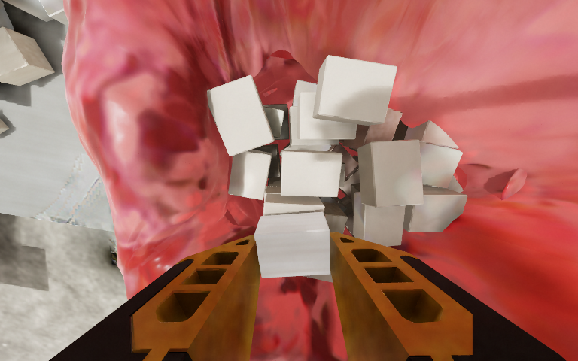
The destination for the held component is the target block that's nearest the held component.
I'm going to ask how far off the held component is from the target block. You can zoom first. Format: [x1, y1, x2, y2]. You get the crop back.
[210, 170, 330, 290]
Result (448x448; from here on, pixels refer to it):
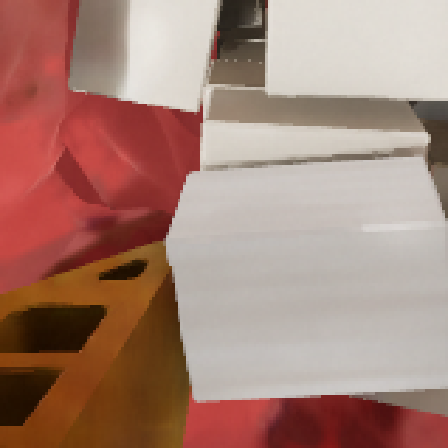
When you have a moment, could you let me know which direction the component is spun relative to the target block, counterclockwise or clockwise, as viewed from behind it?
Counterclockwise
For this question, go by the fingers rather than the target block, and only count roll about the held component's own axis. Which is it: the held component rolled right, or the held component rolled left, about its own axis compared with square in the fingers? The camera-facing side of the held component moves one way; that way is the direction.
Left
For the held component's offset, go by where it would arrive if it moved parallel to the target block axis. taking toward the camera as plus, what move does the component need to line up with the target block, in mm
+3.9 mm
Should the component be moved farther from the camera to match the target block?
No
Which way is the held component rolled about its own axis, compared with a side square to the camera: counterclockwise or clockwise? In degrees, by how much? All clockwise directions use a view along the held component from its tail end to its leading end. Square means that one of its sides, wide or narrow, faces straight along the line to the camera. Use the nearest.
Counterclockwise, 4°
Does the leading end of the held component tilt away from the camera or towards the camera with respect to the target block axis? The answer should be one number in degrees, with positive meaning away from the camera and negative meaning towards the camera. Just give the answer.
-4
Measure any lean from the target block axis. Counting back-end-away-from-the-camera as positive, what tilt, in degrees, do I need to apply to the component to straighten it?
-4 degrees
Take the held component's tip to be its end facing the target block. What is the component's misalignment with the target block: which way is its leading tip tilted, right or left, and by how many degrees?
Right, 4 degrees
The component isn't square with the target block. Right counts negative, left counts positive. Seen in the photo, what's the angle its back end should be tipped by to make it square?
-4°
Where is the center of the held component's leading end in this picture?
(312, 237)
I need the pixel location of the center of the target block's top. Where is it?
(311, 207)
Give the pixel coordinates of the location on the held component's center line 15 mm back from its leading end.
(313, 305)
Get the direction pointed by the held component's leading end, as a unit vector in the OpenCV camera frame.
[0.02, -0.32, 0.95]
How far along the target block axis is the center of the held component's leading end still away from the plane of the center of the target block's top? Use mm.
2.5 mm
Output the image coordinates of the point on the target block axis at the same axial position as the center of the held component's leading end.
(312, 215)
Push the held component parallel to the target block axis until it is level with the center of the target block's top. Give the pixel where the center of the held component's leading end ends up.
(311, 229)
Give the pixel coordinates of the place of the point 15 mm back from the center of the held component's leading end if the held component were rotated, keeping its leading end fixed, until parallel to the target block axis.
(320, 299)
